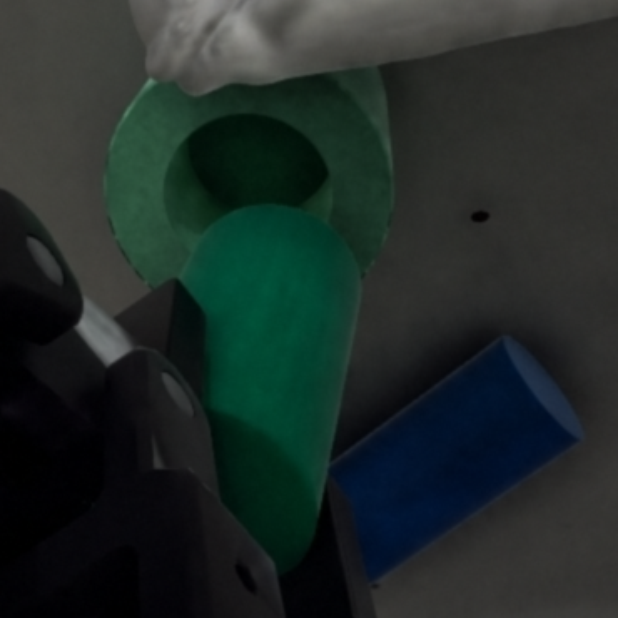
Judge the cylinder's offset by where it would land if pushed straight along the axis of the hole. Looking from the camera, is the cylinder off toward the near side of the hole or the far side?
Far side
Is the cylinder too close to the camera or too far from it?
Too far
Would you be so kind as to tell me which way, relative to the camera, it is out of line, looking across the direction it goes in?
Away from the camera
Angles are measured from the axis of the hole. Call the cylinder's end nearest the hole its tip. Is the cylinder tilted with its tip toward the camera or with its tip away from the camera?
It's tilted 5° with its tip toward the camera.
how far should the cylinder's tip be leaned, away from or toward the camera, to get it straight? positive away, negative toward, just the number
+5°
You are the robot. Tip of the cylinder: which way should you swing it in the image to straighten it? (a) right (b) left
b
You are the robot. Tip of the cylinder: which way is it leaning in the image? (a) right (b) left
a
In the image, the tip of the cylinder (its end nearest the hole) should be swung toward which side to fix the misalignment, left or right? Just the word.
left
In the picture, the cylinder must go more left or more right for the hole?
More left
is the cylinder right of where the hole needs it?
yes
